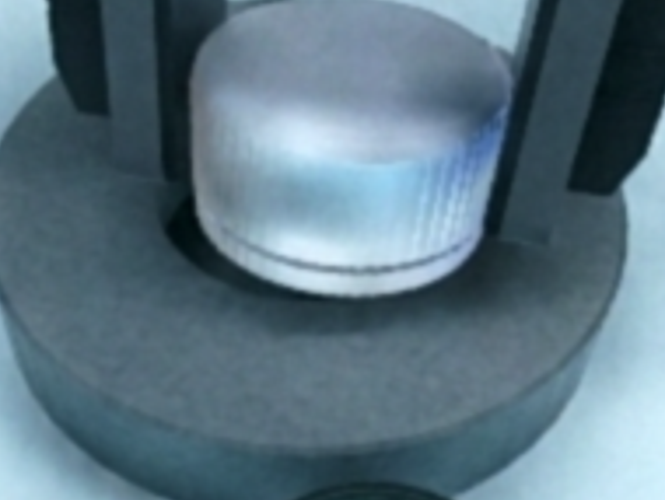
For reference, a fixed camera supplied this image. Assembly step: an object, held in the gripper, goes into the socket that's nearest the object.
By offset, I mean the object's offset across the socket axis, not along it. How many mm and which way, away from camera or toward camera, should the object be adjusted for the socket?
6.4 mm away from the camera.
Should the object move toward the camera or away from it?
away
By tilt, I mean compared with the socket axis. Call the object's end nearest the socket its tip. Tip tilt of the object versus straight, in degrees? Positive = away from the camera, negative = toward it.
-10°
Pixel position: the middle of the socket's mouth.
(304, 187)
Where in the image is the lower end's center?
(339, 208)
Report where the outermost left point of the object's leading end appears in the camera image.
(196, 197)
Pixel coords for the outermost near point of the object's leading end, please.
(336, 297)
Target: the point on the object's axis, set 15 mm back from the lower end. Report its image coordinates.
(353, 81)
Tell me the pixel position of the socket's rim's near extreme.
(296, 300)
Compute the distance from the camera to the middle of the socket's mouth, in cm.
13.5 cm
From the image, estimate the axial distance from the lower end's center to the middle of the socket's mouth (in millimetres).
3.0 mm
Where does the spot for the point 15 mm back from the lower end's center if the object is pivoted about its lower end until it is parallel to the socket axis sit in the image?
(348, 95)
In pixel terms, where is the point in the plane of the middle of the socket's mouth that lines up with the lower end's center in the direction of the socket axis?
(337, 228)
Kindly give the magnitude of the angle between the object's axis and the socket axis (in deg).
10°
